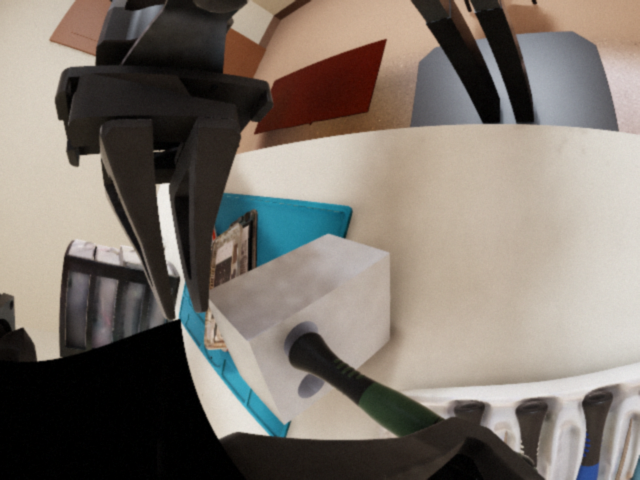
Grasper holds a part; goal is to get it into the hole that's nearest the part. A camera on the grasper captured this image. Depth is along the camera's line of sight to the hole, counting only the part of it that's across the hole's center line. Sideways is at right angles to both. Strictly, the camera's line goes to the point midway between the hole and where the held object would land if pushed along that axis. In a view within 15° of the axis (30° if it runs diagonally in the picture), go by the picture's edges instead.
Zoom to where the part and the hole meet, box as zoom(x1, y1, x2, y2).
zoom(260, 250, 490, 480)
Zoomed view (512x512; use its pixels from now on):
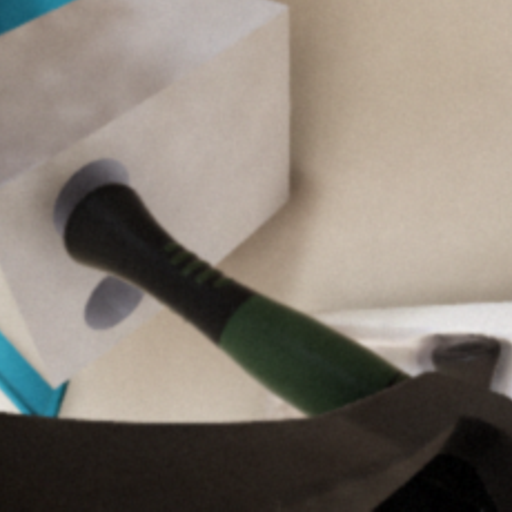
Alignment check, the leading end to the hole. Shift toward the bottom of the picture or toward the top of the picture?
Up
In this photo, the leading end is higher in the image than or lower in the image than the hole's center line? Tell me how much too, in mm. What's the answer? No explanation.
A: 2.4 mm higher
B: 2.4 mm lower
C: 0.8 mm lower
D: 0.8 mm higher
B
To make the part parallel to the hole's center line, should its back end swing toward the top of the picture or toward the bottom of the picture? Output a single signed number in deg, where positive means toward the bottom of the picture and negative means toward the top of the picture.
1
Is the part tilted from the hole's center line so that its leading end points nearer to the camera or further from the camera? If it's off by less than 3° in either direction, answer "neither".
neither
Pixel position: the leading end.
[95, 218]
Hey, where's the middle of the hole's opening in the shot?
[92, 201]
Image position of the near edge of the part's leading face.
[71, 200]
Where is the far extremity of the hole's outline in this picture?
[116, 219]
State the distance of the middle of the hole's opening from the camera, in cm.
12.7 cm
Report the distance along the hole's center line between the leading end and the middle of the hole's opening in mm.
4.4 mm
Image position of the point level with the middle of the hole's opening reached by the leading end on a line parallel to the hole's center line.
[81, 207]
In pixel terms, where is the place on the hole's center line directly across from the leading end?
[106, 212]
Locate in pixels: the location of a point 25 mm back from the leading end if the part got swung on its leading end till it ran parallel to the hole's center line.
[187, 287]
